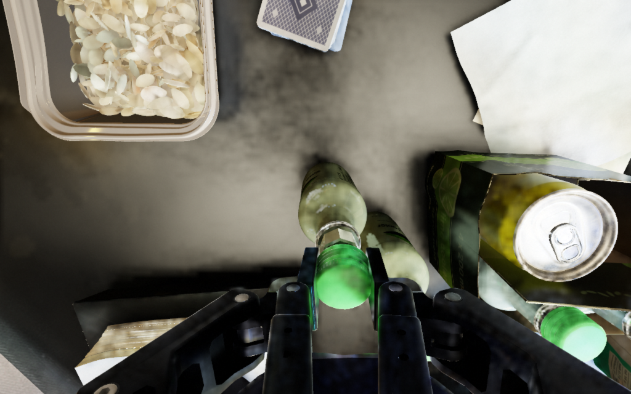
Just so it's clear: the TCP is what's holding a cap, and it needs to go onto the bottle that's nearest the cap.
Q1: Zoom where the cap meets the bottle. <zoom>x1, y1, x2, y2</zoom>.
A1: <zoom>290, 210, 390, 310</zoom>
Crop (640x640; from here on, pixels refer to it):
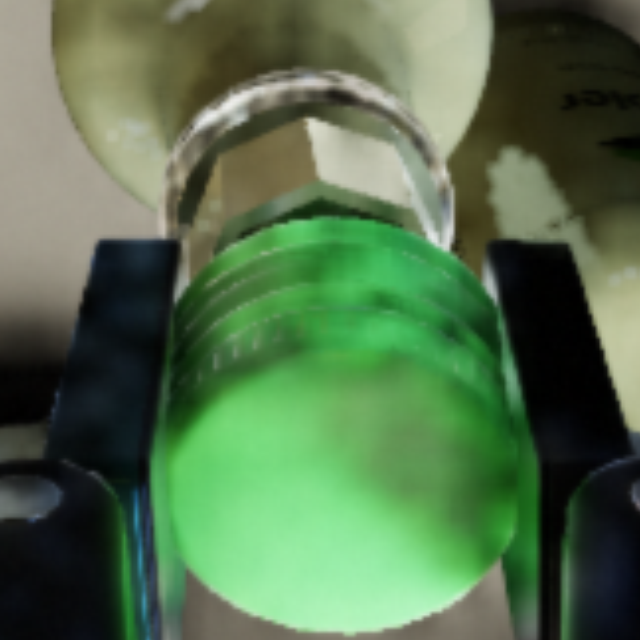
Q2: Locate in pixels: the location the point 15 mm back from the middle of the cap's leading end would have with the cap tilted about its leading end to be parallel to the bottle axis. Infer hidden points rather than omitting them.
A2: (354, 449)
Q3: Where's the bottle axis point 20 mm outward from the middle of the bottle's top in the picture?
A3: (348, 427)
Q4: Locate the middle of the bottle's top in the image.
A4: (324, 301)
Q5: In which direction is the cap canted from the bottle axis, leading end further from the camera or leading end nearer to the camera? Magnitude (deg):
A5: nearer, 9°
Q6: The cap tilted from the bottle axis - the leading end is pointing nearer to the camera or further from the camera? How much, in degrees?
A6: nearer, 9°
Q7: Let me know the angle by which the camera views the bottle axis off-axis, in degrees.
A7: 26°
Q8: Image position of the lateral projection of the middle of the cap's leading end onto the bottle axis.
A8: (332, 342)
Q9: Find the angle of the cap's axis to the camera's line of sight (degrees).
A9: 36°
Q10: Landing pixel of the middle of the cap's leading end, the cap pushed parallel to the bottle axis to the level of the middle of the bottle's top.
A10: (327, 308)
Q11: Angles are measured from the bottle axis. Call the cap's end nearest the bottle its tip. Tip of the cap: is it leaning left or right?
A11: Right.
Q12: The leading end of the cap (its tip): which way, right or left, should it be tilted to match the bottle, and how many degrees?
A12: Left, 6°
